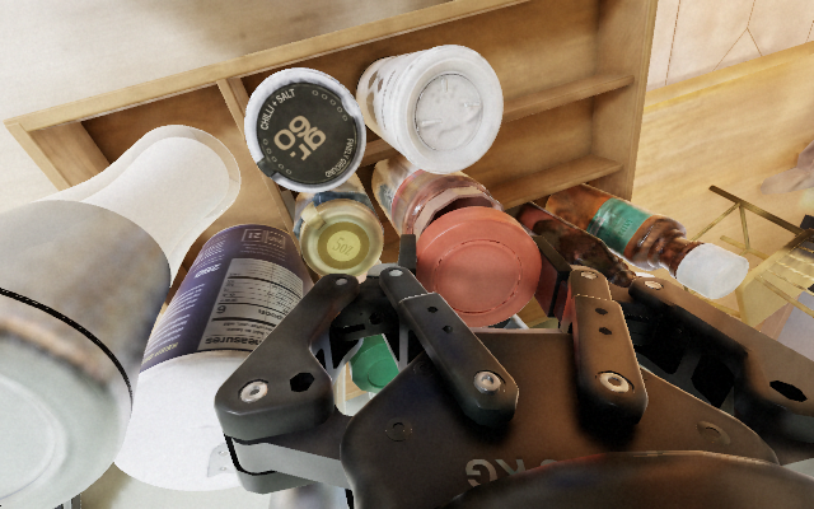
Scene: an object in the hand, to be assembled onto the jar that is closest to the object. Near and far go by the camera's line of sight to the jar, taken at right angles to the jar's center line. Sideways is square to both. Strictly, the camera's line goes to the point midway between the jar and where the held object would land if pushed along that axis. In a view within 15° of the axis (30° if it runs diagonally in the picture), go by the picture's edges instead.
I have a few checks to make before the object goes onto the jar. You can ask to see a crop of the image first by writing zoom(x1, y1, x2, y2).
zoom(380, 170, 570, 360)
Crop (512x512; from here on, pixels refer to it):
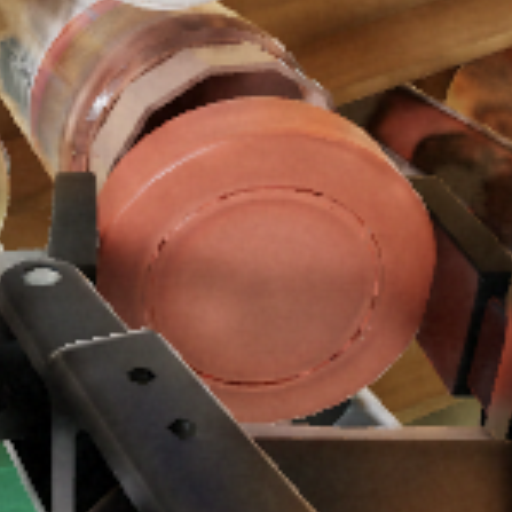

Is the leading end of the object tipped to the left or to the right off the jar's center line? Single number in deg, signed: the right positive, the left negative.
+11

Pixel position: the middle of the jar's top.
[230, 189]

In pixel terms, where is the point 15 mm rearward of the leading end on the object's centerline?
[261, 295]

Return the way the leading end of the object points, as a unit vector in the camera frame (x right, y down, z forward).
[0.00, -0.48, 0.88]

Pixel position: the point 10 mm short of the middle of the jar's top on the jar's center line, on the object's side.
[253, 213]

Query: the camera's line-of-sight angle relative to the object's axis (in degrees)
32°

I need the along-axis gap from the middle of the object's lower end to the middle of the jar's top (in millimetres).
14.2 mm

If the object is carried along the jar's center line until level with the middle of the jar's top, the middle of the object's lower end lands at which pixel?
[212, 210]

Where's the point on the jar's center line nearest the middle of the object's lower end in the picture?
[264, 224]
